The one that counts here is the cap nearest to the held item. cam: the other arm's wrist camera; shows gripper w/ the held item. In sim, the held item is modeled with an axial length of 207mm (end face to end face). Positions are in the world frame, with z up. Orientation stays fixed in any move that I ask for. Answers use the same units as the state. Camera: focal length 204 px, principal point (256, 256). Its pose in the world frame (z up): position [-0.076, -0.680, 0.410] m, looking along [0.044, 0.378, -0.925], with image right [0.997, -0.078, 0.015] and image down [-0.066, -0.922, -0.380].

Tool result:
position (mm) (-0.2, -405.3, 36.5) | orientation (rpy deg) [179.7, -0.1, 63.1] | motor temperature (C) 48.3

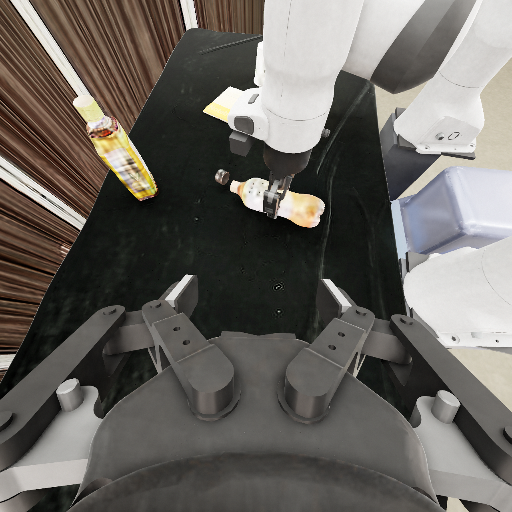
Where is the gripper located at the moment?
(-0.2, -405.3, 36.5)
